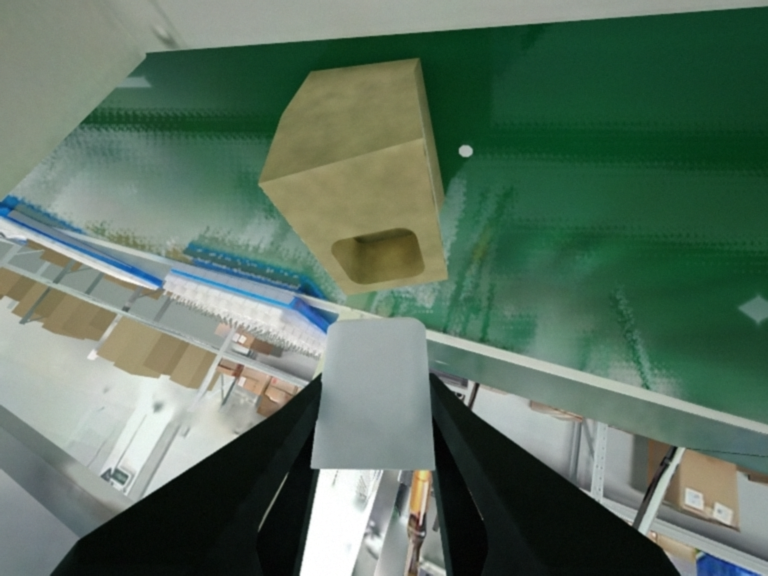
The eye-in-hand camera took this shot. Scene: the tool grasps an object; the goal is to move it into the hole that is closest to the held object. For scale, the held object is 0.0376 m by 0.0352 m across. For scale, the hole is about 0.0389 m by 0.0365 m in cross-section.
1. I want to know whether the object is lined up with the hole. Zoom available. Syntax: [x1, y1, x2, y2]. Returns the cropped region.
[190, 160, 580, 550]
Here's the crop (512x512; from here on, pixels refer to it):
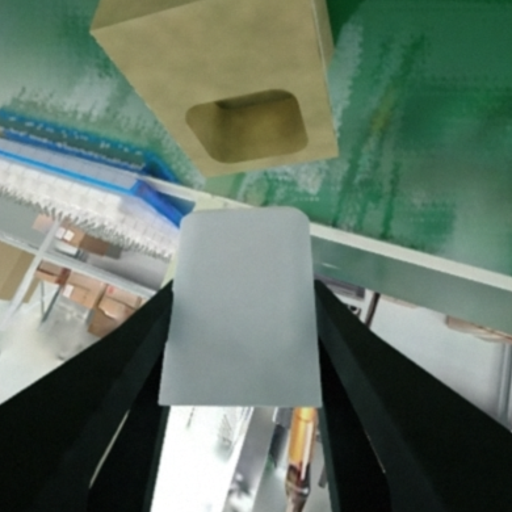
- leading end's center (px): x=248, y=229
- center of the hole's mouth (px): x=249, y=131
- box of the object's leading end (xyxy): [177, 202, 306, 249]
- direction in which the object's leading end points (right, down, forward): [0.01, -0.85, 0.52]
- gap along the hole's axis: 3.54 cm
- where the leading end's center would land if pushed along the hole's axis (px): x=248, y=139
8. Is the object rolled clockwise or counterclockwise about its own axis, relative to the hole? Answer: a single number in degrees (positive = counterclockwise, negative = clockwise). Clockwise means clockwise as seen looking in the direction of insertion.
-9
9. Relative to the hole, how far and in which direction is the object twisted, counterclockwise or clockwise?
It's twisted 9° clockwise.
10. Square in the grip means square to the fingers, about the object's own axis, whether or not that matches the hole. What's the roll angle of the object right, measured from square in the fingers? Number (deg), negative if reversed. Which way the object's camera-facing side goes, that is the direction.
-8
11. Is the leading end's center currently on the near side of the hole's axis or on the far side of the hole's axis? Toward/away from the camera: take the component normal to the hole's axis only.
far side
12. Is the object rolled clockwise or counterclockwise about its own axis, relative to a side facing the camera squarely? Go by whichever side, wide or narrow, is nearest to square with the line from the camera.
counterclockwise
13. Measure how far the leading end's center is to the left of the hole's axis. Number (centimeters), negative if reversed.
+0.03
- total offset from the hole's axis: 0.50 cm
